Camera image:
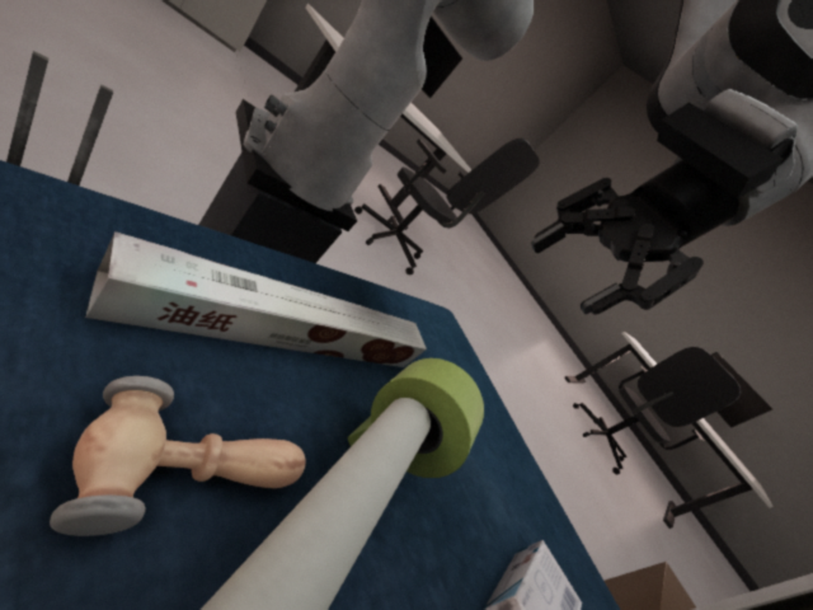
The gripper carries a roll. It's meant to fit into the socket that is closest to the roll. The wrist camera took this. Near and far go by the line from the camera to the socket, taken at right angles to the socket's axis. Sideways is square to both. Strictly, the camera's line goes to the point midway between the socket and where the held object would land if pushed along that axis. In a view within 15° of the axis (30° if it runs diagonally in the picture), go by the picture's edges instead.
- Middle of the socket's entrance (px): [417, 428]
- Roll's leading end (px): [408, 419]
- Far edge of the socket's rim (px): [405, 443]
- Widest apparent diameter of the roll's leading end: 47 px
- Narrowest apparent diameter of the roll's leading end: 40 px
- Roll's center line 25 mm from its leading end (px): [396, 435]
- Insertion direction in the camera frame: [0.40, -0.18, 0.90]
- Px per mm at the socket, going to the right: 1.3
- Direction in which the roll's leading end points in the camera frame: [0.32, -0.13, 0.94]
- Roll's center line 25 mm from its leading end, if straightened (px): [393, 436]
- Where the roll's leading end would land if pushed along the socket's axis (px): [409, 417]
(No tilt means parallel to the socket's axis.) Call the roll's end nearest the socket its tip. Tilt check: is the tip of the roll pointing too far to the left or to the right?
left
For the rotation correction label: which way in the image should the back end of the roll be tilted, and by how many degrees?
Left, 2°
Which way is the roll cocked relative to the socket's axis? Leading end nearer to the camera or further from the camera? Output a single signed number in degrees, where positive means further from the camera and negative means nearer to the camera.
+5
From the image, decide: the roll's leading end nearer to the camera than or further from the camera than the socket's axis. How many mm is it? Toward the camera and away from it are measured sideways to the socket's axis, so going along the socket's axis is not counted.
2.8 mm nearer
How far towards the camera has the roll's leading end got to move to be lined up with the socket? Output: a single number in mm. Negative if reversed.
-2.8
